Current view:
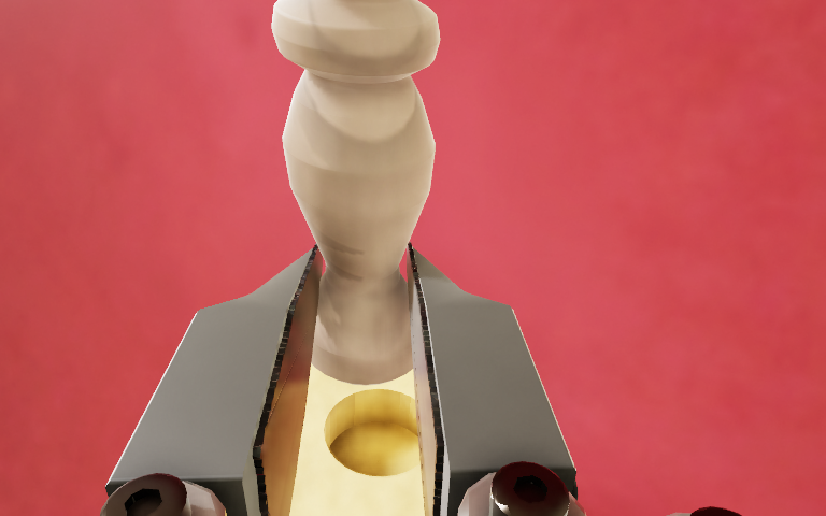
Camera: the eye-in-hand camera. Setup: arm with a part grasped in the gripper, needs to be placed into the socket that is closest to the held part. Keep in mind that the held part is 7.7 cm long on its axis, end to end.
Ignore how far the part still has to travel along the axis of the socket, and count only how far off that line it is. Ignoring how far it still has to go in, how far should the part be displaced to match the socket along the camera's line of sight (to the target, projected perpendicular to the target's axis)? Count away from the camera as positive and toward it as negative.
+3.1 mm

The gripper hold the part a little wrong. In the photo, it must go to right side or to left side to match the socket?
Right side

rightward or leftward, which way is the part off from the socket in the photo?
leftward
